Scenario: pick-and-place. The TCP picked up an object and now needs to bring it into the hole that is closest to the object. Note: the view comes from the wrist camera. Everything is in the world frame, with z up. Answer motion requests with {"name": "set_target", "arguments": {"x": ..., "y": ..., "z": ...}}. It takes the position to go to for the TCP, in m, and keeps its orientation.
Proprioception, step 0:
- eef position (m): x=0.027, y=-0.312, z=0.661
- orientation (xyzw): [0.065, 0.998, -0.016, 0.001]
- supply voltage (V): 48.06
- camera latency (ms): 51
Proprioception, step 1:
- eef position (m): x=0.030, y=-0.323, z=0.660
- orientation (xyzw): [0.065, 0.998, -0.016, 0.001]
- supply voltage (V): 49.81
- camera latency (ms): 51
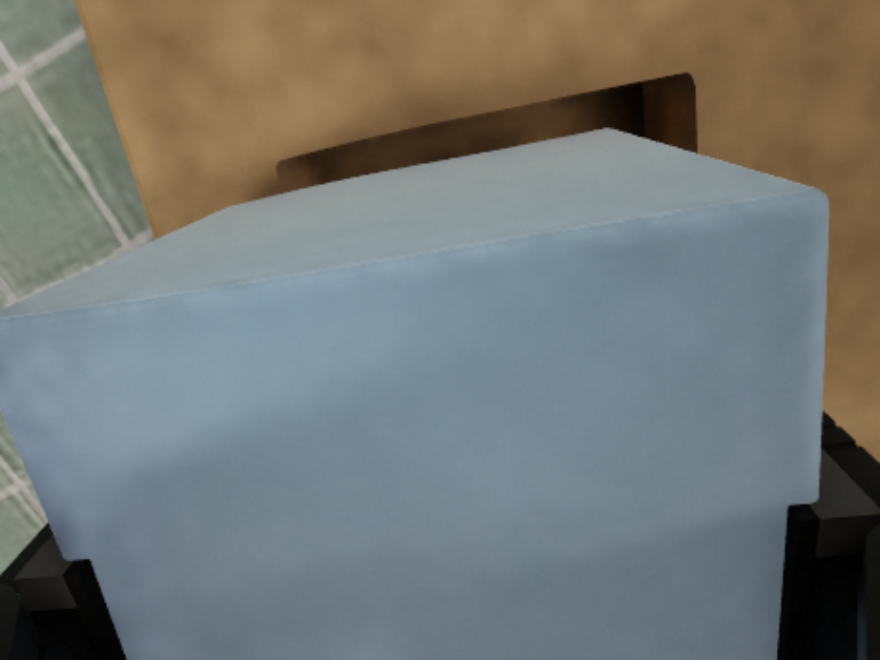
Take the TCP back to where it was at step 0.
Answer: {"name": "set_target", "arguments": {"x": 0.027, "y": -0.312, "z": 0.661}}

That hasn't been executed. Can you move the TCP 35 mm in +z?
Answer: {"name": "set_target", "arguments": {"x": 0.030, "y": -0.323, "z": 0.695}}

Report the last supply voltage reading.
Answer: 49.81 V
